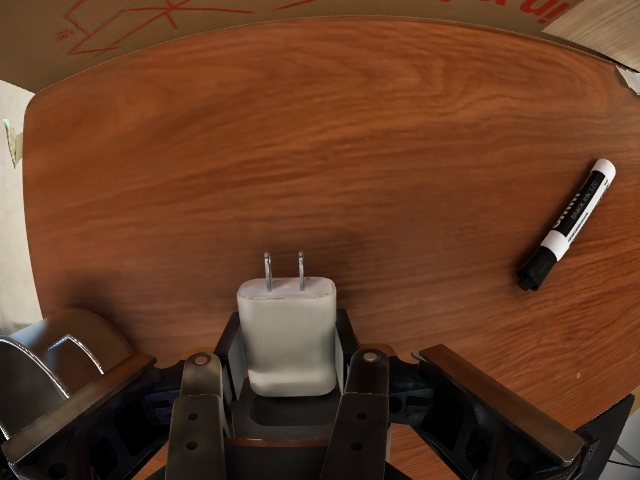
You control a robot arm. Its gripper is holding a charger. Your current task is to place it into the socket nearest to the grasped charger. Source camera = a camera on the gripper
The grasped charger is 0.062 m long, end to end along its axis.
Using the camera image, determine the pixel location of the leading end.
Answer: (293, 380)
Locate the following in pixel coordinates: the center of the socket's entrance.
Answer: (300, 406)
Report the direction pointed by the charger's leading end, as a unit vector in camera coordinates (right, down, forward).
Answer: [0.02, 0.97, 0.24]
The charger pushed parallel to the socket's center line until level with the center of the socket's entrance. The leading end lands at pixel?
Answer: (293, 386)
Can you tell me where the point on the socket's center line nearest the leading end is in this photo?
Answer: (299, 399)
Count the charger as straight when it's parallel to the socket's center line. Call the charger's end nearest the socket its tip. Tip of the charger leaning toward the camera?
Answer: No
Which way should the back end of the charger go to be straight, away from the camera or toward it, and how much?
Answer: Away from the camera, 8 degrees.
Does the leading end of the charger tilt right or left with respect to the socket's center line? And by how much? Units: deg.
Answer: 0 degrees
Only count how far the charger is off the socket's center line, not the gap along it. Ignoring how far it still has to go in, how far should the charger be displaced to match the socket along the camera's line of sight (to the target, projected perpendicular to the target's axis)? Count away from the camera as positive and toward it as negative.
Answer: -16.2 mm
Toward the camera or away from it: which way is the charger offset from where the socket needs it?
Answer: Away
